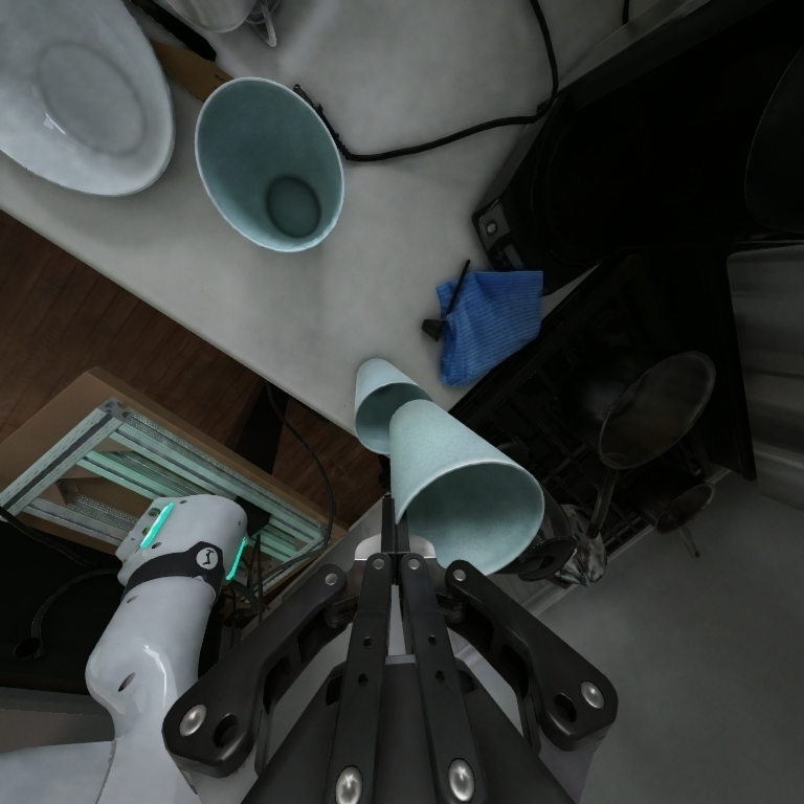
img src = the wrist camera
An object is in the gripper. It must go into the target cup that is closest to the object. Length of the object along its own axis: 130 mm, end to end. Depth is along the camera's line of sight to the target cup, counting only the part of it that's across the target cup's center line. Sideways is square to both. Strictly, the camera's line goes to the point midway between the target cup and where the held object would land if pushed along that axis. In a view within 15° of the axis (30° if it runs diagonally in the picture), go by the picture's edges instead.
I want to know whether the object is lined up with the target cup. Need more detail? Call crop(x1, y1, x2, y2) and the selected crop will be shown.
crop(330, 360, 580, 610)
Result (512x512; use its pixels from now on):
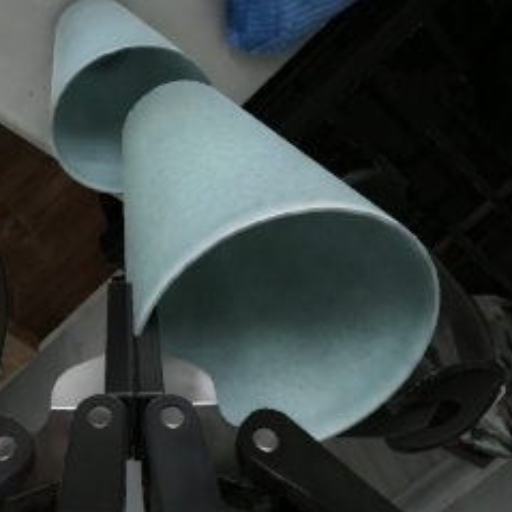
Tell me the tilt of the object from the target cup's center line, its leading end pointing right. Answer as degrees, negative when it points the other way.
1
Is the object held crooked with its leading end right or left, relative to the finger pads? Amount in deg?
Left, 8 degrees
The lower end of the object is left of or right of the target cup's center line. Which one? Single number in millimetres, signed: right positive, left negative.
16.9
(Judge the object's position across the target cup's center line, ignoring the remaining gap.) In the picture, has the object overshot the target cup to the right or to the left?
It has overshot to the right.
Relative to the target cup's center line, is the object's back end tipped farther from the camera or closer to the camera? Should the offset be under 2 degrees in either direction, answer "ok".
Closer
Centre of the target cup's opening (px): (136, 124)
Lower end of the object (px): (178, 132)
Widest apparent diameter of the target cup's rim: 165 px
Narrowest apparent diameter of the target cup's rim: 138 px
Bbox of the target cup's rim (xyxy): [52, 47, 213, 191]
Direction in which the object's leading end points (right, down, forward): [-0.18, -0.37, 0.91]
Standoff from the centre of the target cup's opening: 21.1 mm
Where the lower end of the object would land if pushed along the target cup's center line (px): (166, 111)
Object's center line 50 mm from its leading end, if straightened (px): (215, 196)
